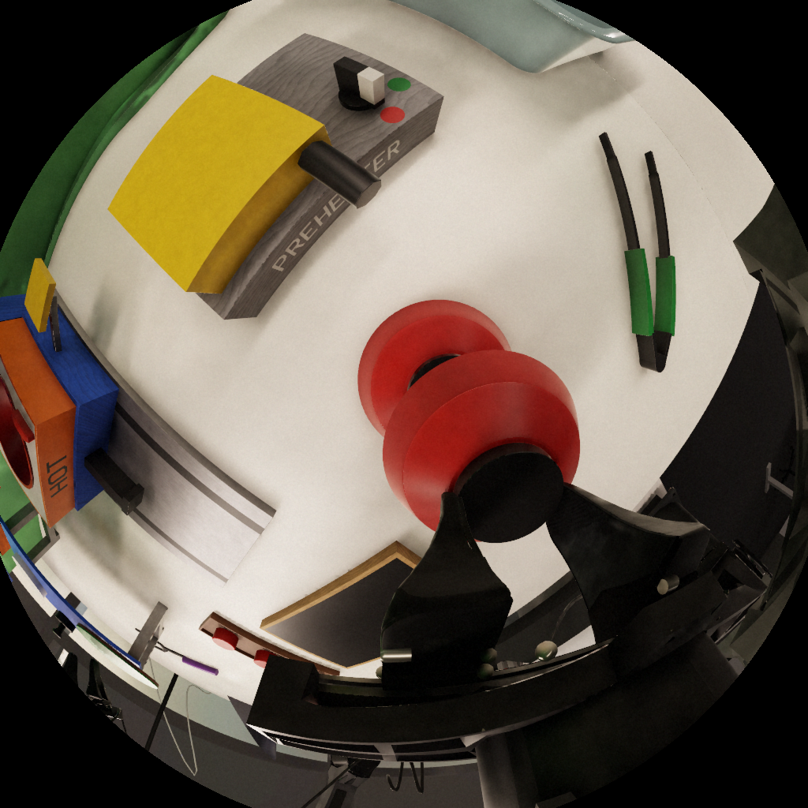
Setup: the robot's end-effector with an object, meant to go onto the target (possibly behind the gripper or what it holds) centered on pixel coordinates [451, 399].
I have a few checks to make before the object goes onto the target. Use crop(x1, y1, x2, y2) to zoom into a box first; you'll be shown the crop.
crop(360, 240, 700, 580)
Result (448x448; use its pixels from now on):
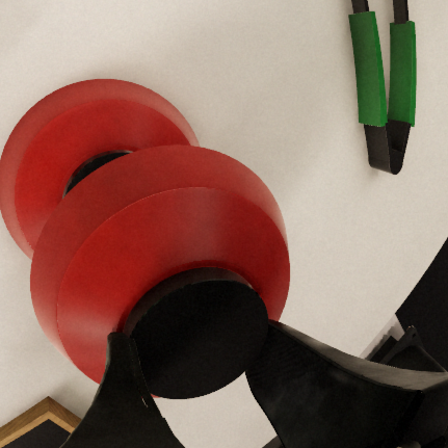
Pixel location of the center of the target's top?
(121,210)
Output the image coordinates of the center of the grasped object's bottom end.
(168,282)
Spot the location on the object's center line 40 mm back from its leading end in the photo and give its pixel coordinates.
(200,346)
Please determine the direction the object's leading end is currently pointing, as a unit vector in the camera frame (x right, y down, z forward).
[-0.01, -0.33, 0.94]
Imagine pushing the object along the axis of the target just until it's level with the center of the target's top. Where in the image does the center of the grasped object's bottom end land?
(157,265)
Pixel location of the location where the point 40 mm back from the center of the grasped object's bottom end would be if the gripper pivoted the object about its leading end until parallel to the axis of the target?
(206,342)
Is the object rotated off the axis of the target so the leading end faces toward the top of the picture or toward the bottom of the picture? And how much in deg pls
up, 2°
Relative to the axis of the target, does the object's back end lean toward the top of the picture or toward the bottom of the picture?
down
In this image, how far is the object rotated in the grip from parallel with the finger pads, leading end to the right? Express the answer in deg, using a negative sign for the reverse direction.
0
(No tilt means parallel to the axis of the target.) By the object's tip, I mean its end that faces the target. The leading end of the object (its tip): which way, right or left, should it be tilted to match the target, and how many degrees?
Left, 2°
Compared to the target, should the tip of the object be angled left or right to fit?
Left.
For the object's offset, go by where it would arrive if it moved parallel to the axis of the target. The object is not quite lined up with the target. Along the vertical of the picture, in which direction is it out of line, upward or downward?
Downward
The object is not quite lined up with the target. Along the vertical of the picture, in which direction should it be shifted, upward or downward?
Upward
